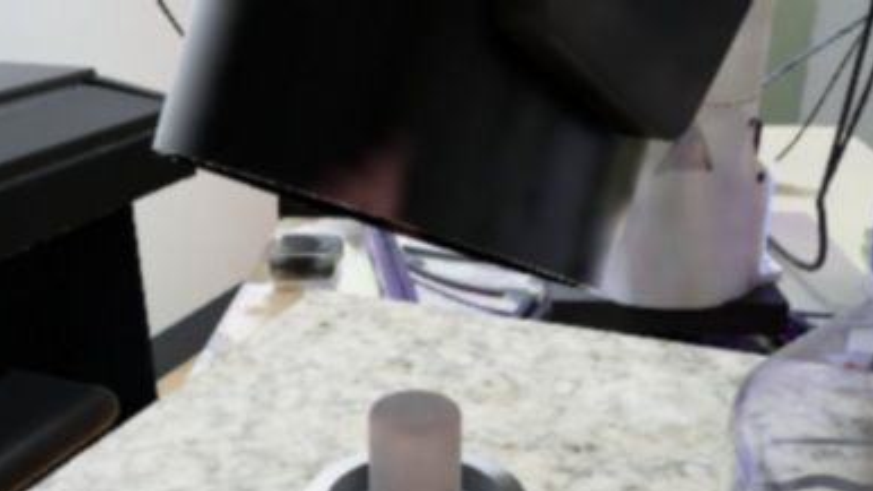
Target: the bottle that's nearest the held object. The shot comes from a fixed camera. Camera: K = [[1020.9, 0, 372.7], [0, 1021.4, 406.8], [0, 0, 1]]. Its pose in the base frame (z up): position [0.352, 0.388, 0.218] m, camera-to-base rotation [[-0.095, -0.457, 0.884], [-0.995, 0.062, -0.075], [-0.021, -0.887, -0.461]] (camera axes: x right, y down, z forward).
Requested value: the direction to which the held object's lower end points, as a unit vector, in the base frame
[-0.27, 0.35, -0.90]

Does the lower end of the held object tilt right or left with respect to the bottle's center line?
left

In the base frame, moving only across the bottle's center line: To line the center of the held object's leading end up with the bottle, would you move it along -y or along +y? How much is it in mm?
-y, 5 mm

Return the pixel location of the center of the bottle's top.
(414, 406)

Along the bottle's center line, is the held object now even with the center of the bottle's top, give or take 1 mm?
no

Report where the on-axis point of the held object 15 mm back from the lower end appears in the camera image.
(419, 92)

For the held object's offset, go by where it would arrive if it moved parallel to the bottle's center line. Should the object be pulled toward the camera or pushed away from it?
pushed

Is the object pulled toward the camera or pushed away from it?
pulled

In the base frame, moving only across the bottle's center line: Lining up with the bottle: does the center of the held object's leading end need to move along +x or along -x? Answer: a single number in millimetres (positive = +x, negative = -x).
+3

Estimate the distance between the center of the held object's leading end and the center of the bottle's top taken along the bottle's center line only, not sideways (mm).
25 mm

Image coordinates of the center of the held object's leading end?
(377, 224)

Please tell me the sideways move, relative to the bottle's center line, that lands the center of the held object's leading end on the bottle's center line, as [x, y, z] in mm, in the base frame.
[2.9, -4.5, 0.0]

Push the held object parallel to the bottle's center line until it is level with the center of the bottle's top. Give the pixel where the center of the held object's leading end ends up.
(381, 419)

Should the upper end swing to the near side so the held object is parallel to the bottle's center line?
yes

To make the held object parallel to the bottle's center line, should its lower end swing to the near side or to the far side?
far side

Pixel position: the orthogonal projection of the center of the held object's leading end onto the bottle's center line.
(414, 215)

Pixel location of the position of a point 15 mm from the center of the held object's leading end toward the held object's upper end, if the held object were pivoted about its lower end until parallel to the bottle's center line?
(375, 86)
